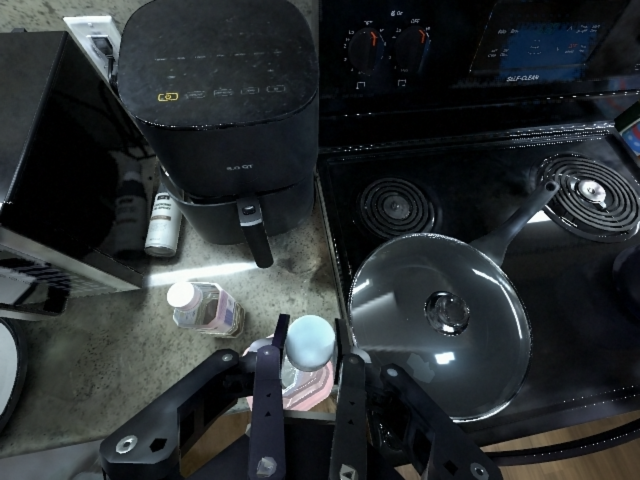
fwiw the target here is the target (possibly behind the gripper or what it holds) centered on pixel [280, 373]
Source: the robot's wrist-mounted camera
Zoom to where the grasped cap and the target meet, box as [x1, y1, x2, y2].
[230, 270, 380, 420]
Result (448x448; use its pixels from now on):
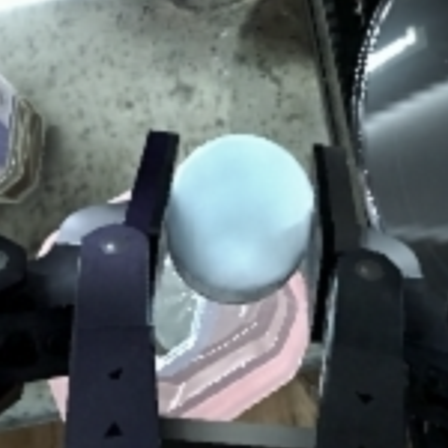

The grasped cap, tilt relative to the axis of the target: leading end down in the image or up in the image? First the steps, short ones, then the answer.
Leading end at [237, 226]
20 mm back along its center line: [241, 213]
If it were straight, that would be at [238, 221]
The difference has a component of 7.7 px up in the image
At about 5.33 px/mm, that's 7.7 / 5.33 = 1.4 mm
Its rear end leans asin(1.4 / 20) = 4° that way, so its leading end points down in the image
Answer: Down

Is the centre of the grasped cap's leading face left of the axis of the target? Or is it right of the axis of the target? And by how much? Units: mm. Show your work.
Leading end at [237, 226], target at [151, 310]
Gap along the axis ≈ 33.5 mm
Pushed straight on, it lands at [235, 234]
Its miss has a component of 81.9 px right
Scale that way ≈ 3.93 px/mm
Offset = 81.9 / 3.93 = 20.8 mm
Answer: Right, 20.8 mm

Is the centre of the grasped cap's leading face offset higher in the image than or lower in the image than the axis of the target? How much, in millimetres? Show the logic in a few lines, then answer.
Leading end at [237, 226], target at [151, 310]
Gap along the axis ≈ 33.5 mm
Pushed straight on, it lands at [235, 234]
Its miss has a component of 76.5 px up in the image
Scale that way ≈ 4.3 px/mm
Offset = 76.5 / 4.3 = 17.8 mm
Answer: Higher, 17.8 mm
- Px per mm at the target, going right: 4.0
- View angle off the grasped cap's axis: 7°
